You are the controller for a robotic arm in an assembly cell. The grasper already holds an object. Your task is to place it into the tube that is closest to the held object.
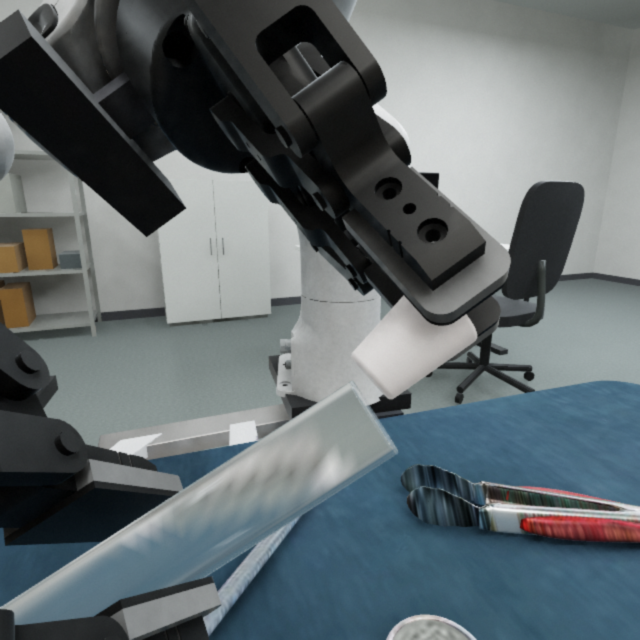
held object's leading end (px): (369, 377)
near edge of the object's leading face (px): (370, 376)

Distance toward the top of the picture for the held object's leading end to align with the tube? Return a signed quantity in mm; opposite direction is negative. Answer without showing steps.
-8

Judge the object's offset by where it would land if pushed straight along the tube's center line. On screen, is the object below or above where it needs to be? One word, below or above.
above
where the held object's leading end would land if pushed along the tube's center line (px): (356, 386)

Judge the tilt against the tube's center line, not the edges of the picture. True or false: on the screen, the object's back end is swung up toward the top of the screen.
True

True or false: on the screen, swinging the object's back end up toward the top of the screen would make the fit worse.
True
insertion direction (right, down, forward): [-0.84, 0.54, 0.01]
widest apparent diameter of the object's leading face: 62 px
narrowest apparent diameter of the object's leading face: 3 px
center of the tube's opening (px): (375, 415)

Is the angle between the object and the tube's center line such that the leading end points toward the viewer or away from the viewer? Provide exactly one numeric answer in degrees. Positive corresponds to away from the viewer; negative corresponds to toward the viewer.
-1.2

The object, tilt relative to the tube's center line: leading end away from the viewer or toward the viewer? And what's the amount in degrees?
1.2 degrees toward
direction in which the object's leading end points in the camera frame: [-0.75, 0.66, -0.05]
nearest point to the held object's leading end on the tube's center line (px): (388, 406)
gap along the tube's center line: 4 mm

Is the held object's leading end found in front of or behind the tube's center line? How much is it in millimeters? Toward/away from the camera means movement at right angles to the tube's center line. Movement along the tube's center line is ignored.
Can't tell exactly from this view: probably between 7 mm in front and 17 mm behind. A closer look or another angle would help.
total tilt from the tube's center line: 9.0 degrees
